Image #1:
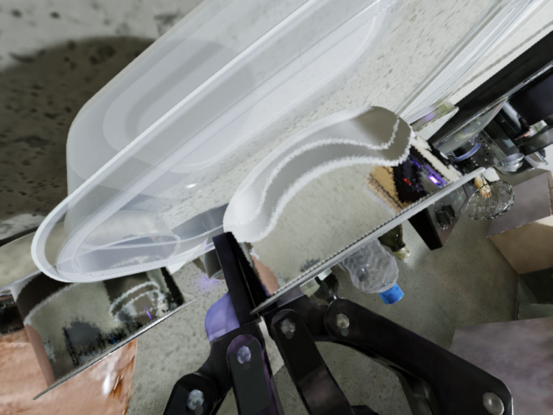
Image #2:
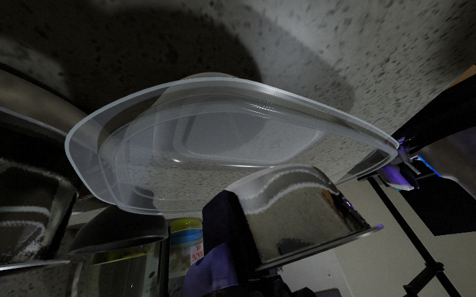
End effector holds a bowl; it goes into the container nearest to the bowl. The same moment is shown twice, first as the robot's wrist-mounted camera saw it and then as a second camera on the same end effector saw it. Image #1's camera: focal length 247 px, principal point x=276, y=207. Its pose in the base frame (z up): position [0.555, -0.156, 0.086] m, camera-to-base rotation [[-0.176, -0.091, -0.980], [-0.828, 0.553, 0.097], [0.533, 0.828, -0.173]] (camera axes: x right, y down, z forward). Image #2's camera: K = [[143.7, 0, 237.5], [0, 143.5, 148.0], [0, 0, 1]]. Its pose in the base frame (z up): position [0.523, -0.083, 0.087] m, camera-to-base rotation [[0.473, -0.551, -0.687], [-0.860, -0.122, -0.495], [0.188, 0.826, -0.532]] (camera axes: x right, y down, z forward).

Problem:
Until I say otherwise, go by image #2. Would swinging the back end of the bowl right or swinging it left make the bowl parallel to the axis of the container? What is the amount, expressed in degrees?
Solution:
left, 6.6°
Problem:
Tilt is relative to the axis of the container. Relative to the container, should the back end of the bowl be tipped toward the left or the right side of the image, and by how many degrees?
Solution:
Toward the left side, 6.6 degrees
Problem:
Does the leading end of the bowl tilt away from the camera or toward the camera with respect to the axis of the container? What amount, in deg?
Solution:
away, 5.9°
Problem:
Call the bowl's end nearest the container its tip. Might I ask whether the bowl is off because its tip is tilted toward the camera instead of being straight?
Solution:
No
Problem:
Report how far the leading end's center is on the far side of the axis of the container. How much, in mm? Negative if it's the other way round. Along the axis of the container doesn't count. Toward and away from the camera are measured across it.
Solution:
-8
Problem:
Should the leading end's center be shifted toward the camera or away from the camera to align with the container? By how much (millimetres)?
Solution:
away, 8 mm
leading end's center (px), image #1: x=305, y=179
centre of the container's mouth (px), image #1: x=318, y=155
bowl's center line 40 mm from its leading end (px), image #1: x=353, y=245
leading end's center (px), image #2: x=262, y=195
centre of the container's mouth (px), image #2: x=271, y=187
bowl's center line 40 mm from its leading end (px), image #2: x=285, y=252
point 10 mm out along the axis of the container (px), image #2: x=275, y=198
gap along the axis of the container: 6 mm
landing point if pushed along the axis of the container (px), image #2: x=260, y=187
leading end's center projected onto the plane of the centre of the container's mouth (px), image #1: x=298, y=169
